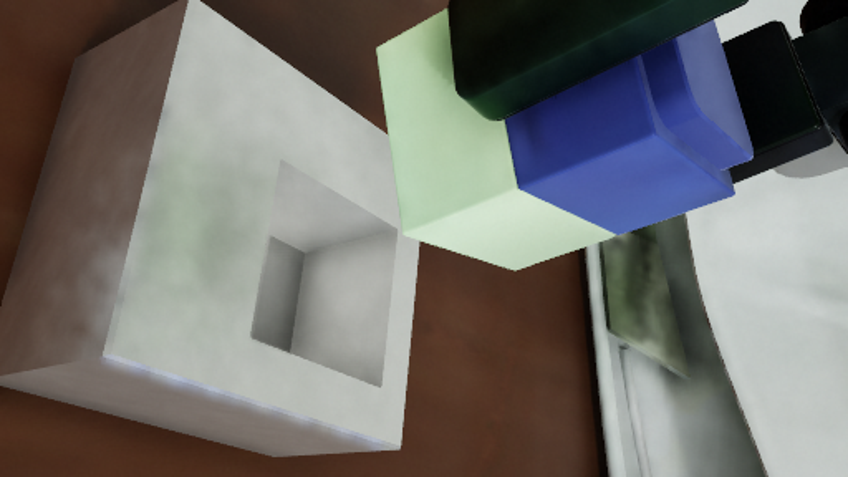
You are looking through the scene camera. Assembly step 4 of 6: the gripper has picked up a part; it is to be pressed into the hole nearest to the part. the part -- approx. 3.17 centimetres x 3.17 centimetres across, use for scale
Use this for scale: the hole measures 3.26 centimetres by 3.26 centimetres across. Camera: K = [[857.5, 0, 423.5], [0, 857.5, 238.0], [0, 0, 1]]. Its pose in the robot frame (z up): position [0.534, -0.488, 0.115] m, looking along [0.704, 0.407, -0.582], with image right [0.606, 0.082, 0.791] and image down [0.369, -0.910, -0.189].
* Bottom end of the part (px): x=447, y=165
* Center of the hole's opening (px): x=332, y=277
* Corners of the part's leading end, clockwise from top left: x=374, y=47, x=484, y=109, x=514, y=271, x=401, y=236
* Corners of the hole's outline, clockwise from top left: x=280, y=158, x=398, y=229, x=381, y=388, x=249, y=337
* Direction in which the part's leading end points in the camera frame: [-0.79, 0.31, 0.53]
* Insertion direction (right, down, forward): [-0.79, 0.19, 0.58]
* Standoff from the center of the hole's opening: 27.2 mm
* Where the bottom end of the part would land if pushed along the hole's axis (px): x=328, y=200
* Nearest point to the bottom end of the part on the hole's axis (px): x=455, y=249
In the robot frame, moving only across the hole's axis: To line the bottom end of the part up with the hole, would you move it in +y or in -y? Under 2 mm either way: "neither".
-y
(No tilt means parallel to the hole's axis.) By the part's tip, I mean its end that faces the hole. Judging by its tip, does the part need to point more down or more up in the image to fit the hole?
up
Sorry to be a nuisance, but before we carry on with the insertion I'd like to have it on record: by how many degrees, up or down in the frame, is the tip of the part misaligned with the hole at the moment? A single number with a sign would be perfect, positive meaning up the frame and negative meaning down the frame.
-6.5°
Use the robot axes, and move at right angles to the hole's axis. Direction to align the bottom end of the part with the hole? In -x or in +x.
+x
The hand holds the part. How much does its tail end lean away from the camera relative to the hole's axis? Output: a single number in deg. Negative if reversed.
3.7
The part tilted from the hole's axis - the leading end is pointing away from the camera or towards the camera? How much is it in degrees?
Towards, 3.7 degrees
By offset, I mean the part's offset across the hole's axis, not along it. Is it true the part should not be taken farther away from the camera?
Yes
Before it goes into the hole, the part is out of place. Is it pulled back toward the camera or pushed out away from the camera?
Pushed out
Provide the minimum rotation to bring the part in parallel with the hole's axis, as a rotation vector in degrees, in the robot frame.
[8, 0, 0]
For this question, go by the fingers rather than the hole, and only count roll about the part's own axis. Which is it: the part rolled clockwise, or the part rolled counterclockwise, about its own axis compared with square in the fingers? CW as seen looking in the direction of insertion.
Counterclockwise
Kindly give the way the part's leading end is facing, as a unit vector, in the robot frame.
[0.01, -0.13, -0.99]
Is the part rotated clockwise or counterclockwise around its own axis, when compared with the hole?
Counterclockwise
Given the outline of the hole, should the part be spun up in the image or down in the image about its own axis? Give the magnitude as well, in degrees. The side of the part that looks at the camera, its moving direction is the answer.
Up, 11.2 degrees
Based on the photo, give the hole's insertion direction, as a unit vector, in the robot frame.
[0.00, 0.00, -1.00]
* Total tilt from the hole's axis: 7.5 degrees
